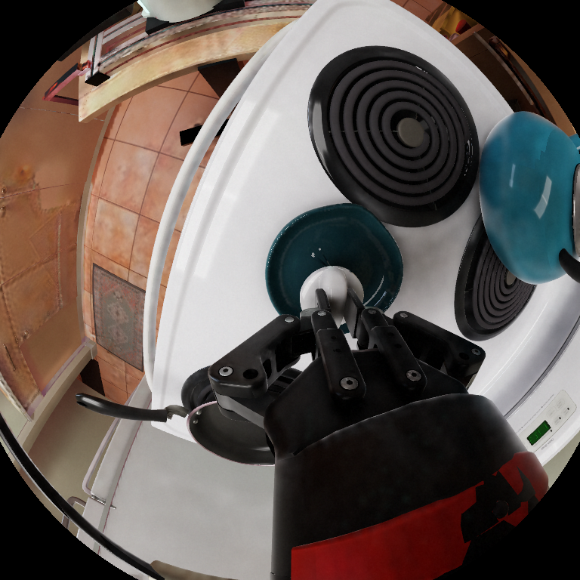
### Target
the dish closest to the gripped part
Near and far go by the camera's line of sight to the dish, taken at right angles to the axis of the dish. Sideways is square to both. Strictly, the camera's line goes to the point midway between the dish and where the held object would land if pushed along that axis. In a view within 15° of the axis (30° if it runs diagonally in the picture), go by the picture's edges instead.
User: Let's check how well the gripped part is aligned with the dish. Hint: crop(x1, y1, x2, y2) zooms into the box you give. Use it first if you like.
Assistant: crop(150, 110, 430, 390)
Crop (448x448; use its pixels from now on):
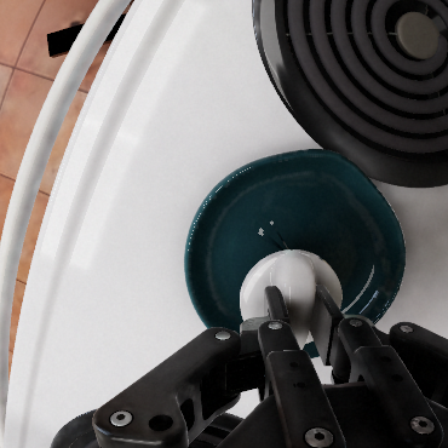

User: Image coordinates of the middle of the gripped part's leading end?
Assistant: (290, 298)

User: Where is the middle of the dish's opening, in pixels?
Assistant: (303, 269)

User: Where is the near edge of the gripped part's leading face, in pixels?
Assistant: (268, 255)

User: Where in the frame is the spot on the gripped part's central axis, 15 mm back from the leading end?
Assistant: (296, 312)

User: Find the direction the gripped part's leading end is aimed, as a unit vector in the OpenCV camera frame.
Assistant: [-0.01, -0.39, 0.92]

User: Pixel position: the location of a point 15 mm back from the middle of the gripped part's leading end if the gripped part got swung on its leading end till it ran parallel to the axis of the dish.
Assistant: (296, 313)

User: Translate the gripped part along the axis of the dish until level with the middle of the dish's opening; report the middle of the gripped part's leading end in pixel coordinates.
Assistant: (283, 280)

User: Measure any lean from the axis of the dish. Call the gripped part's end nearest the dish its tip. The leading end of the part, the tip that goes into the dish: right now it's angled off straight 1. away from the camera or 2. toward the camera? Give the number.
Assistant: 1

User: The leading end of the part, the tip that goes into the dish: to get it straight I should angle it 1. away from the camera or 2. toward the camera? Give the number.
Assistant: 2

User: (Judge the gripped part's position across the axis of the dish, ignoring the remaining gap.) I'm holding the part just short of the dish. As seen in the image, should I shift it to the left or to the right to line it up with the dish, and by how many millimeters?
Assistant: To the right, 12.5 mm

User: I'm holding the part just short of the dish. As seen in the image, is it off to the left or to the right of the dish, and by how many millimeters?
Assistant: To the left, 12.5 mm

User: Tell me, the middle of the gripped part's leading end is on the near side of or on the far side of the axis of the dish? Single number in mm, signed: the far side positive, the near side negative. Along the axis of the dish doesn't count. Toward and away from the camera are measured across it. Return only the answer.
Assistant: 0.3

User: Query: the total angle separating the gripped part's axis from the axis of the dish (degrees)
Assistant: 3
